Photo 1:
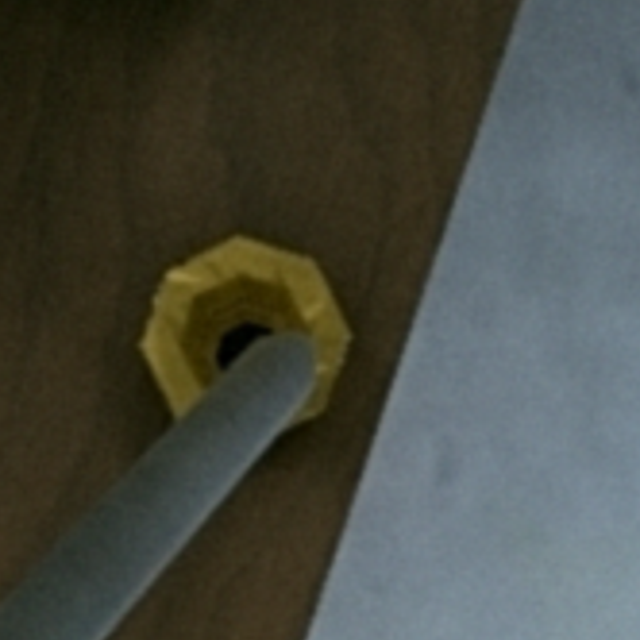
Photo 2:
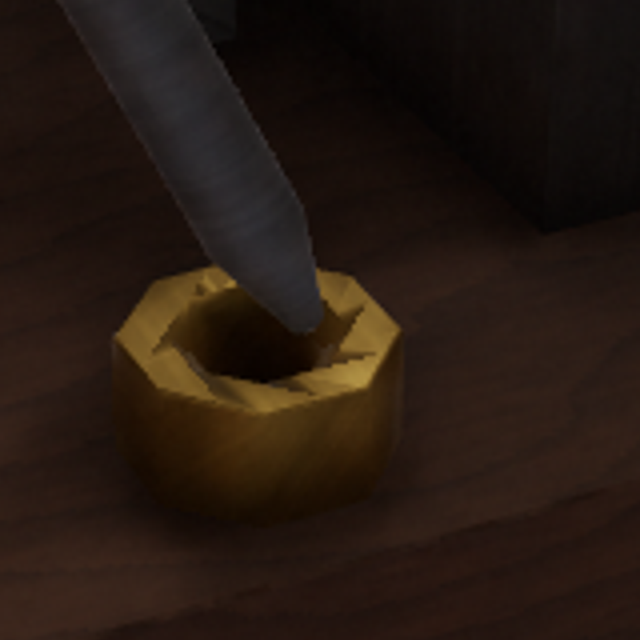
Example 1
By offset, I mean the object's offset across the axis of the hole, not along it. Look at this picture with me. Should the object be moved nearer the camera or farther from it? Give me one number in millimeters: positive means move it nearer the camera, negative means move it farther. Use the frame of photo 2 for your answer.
-3.7 mm

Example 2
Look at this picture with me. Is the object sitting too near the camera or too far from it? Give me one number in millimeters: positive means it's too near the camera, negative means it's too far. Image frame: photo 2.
+3.7 mm

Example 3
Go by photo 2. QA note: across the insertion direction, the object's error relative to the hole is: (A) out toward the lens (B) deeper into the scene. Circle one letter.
A

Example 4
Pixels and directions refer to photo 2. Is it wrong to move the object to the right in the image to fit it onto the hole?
Yes

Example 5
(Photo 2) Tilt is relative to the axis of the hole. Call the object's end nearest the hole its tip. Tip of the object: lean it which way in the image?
Left

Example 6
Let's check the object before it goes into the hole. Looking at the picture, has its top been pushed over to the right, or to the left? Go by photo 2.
Left

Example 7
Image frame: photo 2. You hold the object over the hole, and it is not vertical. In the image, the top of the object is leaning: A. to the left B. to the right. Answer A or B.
A
